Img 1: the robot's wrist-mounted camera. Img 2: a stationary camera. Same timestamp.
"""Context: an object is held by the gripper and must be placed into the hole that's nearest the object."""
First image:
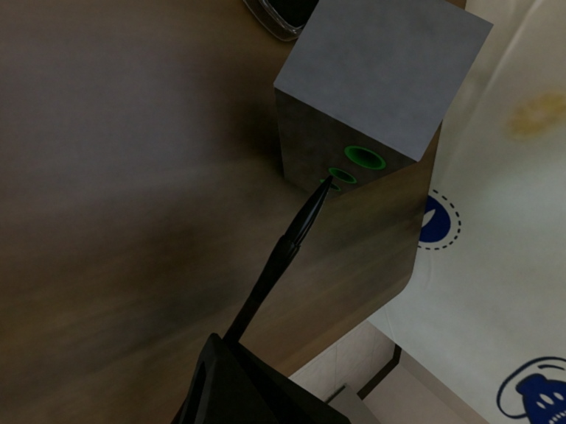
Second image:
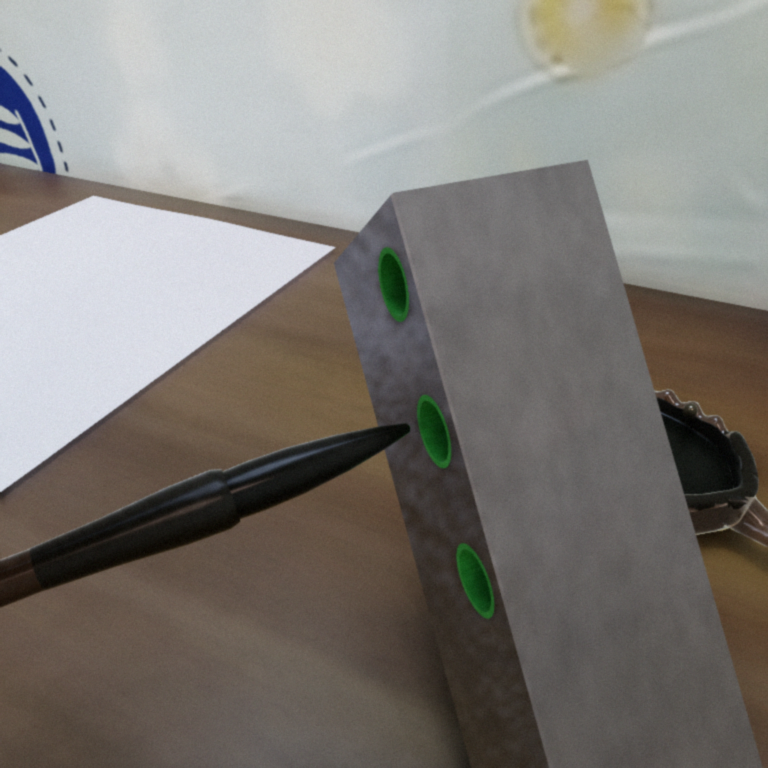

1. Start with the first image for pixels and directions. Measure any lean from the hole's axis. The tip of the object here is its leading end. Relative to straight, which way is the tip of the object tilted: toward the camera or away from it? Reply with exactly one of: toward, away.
toward
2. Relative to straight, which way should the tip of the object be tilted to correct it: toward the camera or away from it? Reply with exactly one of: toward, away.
away
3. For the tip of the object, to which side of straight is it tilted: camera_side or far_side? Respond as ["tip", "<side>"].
["tip", "camera_side"]
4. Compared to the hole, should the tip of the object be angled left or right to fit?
Left.
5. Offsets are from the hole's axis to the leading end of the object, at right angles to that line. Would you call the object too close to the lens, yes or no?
Yes
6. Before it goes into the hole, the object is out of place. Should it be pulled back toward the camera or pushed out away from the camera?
Pushed out
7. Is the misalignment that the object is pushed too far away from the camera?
No
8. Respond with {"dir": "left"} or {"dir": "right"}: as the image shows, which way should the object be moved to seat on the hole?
{"dir": "right"}
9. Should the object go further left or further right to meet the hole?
right
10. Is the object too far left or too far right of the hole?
left
